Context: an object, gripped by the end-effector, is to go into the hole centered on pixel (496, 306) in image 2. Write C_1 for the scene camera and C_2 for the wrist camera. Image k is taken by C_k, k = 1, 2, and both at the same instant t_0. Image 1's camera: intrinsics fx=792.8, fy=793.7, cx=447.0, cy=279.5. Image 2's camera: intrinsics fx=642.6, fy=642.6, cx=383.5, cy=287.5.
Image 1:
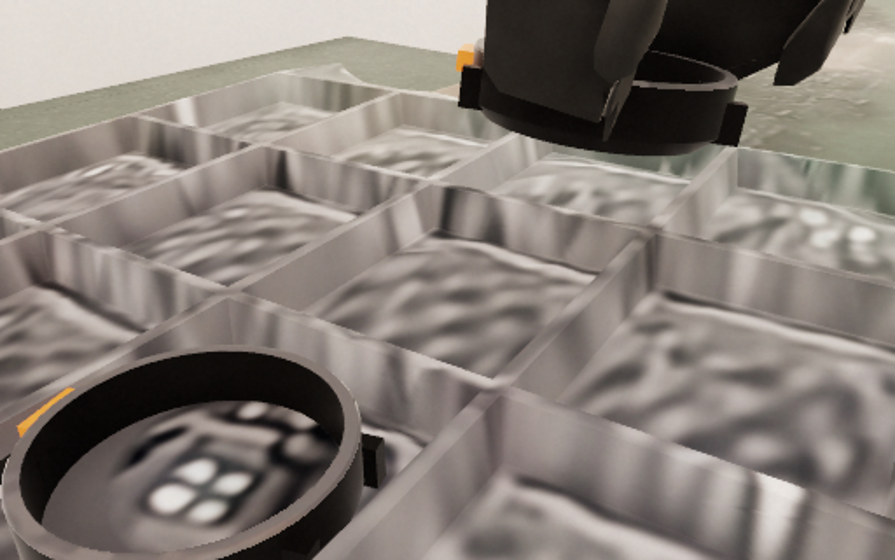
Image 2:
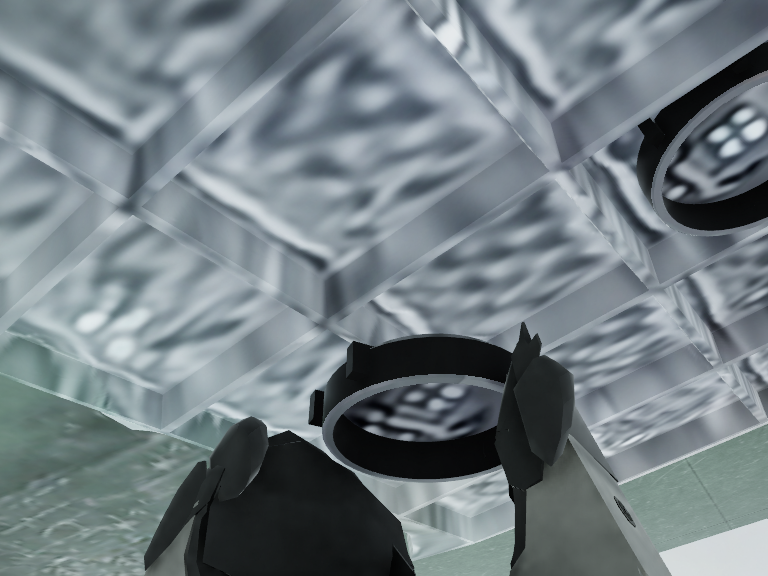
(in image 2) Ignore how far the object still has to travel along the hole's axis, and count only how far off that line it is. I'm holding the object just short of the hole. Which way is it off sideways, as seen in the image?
Left.
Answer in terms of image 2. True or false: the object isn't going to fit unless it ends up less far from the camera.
False
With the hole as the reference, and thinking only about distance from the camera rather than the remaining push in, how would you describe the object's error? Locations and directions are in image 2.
Closer to the camera than the target
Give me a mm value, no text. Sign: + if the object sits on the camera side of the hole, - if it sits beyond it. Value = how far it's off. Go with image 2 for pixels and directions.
15
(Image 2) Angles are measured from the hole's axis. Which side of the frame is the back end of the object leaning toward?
Left
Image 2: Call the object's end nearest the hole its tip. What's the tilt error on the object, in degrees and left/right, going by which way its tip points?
7° right
